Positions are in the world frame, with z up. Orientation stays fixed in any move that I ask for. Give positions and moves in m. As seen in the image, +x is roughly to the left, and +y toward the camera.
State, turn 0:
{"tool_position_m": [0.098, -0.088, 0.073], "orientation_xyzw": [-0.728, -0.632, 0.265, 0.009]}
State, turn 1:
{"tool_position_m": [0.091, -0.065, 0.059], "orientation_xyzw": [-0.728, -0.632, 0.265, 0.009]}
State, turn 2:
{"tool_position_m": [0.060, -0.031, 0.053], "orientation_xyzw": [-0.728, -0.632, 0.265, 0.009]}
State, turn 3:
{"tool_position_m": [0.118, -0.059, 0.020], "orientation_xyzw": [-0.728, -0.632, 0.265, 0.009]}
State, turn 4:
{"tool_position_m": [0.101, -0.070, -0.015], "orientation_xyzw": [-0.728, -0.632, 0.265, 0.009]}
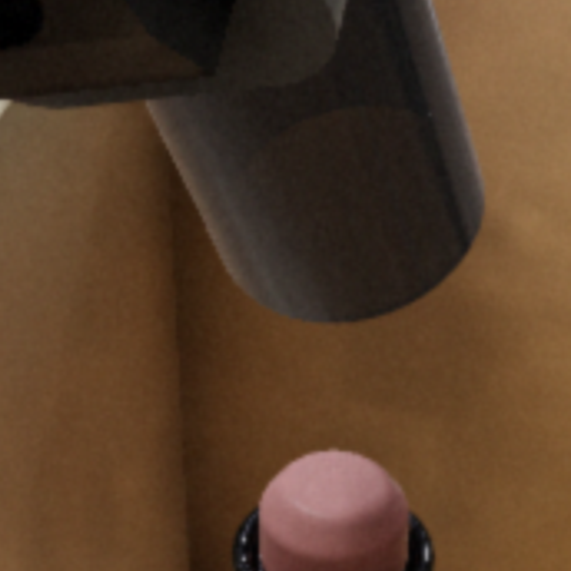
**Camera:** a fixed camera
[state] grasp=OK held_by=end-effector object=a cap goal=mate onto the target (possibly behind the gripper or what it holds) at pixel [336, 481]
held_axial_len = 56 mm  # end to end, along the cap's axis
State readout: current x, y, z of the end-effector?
[0.101, -0.070, -0.015]
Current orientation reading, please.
[-0.728, -0.632, 0.265, 0.009]
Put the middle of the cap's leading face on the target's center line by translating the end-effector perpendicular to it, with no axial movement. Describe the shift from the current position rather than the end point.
[0.000, 0.001, 0.000]
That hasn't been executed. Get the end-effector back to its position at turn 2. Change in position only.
[-0.041, 0.039, 0.068]
